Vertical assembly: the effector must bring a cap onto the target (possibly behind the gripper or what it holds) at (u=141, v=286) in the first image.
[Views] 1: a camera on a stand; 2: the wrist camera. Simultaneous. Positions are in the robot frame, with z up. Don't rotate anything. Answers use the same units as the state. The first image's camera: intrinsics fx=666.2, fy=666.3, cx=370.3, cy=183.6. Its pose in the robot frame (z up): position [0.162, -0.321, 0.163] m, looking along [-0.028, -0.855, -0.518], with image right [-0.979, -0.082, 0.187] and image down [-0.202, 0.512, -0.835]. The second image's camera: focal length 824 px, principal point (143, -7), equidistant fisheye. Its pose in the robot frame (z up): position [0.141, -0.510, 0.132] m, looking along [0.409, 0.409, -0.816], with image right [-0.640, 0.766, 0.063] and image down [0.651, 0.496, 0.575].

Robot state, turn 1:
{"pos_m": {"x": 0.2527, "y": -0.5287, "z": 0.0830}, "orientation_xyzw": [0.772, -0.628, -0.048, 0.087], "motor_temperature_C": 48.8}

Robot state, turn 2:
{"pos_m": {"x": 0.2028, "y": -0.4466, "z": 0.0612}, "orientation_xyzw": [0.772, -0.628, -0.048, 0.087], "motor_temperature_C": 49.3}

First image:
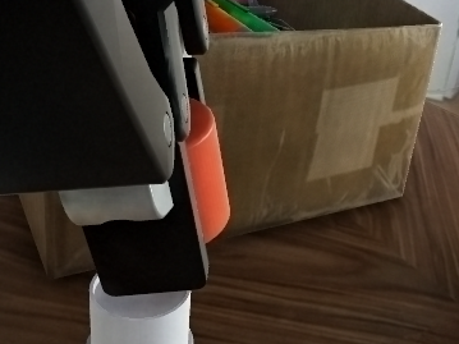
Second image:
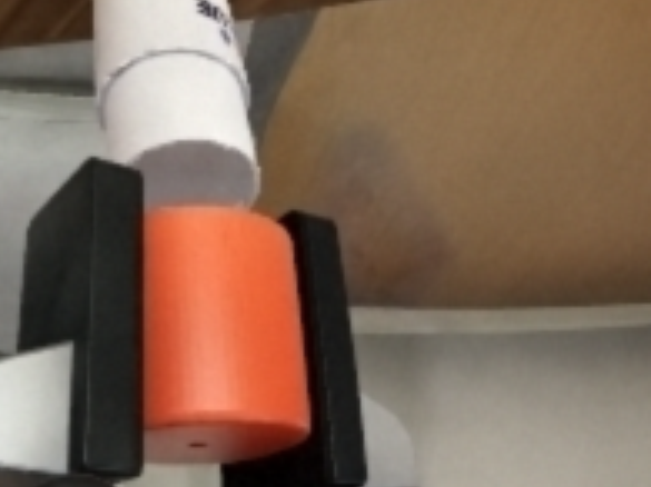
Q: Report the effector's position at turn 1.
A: {"x": 0.2527, "y": -0.5287, "z": 0.0830}
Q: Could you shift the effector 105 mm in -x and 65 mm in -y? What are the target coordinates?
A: {"x": 0.0978, "y": -0.5116, "z": 0.0612}
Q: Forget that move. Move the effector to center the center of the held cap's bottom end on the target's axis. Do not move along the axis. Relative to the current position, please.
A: {"x": 0.0049, "y": 0.0060, "z": 0.0000}
